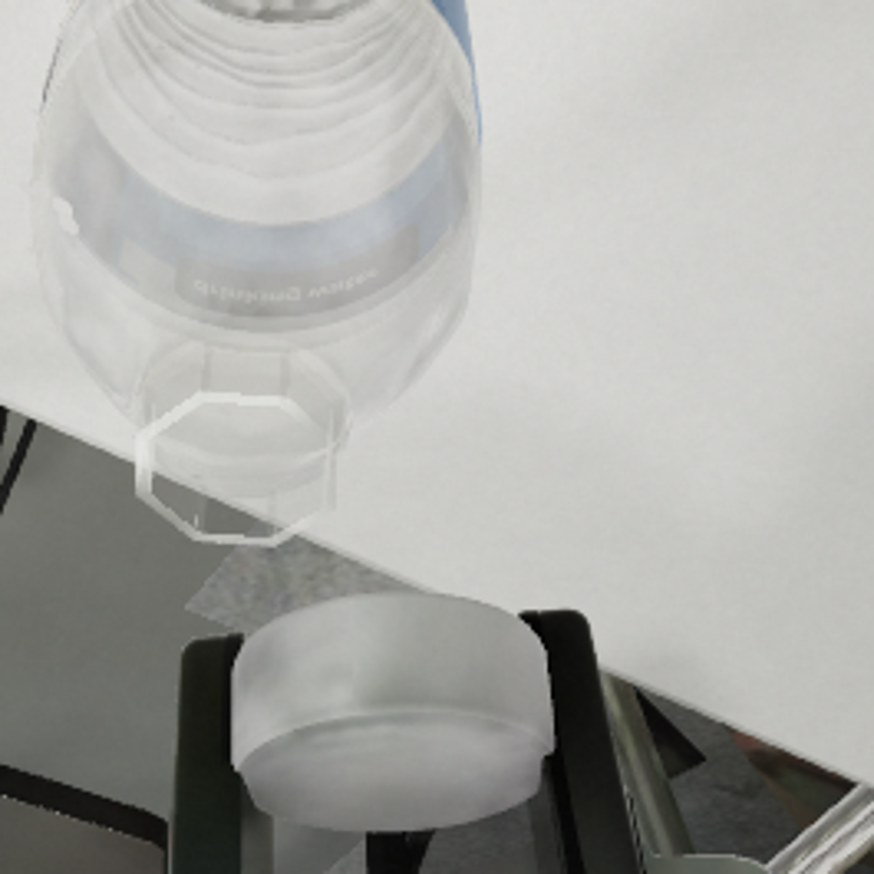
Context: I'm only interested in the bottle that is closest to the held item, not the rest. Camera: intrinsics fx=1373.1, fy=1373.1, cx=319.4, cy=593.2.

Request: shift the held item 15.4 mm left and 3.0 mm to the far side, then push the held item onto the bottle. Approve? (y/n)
No. Swing the held item's back end 2.3 degrees left and 12.4 degrees to the near side, pivoting on its leading end. Then make that move, and slide it straight on.
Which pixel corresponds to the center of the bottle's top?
[240, 473]
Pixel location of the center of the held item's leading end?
[388, 662]
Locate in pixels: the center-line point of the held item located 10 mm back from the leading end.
[394, 760]
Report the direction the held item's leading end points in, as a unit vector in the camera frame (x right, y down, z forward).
[-0.03, -0.87, 0.49]
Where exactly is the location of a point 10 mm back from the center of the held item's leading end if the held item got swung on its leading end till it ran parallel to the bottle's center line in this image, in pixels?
[391, 749]
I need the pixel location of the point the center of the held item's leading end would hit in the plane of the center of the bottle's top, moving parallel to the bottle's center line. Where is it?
[381, 455]
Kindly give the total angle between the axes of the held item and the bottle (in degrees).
12.6
